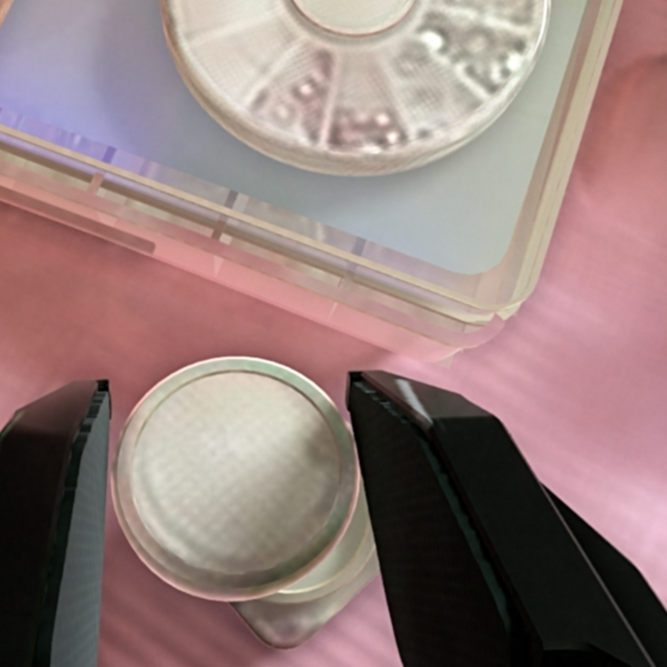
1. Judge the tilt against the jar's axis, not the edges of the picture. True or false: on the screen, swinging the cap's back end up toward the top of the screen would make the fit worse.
True

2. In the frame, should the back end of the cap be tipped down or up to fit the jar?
down

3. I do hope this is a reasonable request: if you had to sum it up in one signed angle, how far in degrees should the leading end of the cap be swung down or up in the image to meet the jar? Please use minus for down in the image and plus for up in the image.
+13°

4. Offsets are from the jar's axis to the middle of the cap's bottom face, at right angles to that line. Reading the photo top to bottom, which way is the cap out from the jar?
Toward the top

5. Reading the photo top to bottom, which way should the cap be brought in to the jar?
Toward the bottom

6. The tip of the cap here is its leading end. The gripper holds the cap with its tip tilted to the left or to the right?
The tip is tilted to the left.

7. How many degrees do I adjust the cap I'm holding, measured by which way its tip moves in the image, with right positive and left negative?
4°

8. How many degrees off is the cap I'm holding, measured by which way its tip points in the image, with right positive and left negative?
-4°

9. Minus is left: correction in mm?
8.0 mm

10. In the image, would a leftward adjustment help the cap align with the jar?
No

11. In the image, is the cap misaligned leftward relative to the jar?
Yes
